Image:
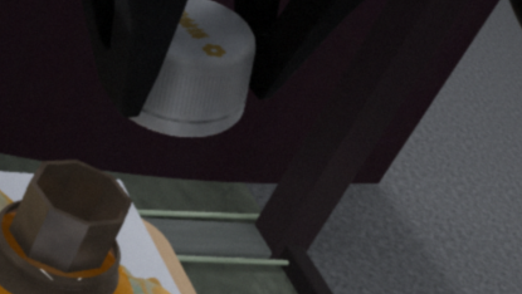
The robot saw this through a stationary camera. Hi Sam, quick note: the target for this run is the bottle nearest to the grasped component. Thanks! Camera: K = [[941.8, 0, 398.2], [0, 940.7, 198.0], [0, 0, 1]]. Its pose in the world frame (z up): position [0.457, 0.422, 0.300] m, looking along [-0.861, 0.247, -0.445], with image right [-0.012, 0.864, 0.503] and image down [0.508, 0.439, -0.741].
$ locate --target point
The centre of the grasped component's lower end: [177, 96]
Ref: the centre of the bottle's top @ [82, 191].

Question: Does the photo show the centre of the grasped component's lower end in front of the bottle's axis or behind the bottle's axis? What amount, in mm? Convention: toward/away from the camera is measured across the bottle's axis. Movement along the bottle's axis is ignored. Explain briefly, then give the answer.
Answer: Lower end at [177, 96], bottle at [82, 191]
Gap along the axis ≈ 36.6 mm
Pushed straight on, it lands at [119, 210]
Its miss has a component of 2.4 px toward the viewer
Scale that way ≈ 2.32 px/mm
Offset = 2.4 / 2.32 = 1.0 mm
Final answer: In front, 1.0 mm
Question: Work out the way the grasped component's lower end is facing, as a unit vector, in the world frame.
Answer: [-0.14, 0.22, -0.96]
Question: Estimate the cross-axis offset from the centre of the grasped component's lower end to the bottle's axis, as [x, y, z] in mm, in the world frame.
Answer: [-0.8, -10.0, 0.0]
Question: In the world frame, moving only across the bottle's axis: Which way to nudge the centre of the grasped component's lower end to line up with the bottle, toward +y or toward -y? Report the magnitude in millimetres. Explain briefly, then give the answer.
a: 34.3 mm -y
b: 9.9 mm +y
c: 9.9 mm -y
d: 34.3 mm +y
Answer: Move to the right ≈ -9.9 mm, along [-0.03, 1.00, 0.00]
Move away from the viewer ≈ 1.0 mm, along [-1.00, -0.03, 0.00]
y: -9.9 × 1.0 + 1.0 × -0.03 = -9.9 mm
Final answer: c
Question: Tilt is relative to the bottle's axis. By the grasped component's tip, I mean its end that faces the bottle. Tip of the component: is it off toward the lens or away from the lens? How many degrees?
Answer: Away from the lens, 8°
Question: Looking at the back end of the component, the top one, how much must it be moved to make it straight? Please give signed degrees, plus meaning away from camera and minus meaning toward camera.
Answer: +8°
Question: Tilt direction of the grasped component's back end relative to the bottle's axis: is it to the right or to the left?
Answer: Left
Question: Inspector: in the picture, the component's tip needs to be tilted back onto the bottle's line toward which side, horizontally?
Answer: Left
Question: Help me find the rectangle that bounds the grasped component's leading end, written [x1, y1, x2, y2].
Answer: [108, 57, 243, 137]
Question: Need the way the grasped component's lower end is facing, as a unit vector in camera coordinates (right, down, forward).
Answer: [-0.29, 0.74, 0.61]
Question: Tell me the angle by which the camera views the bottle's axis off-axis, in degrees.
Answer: 55°
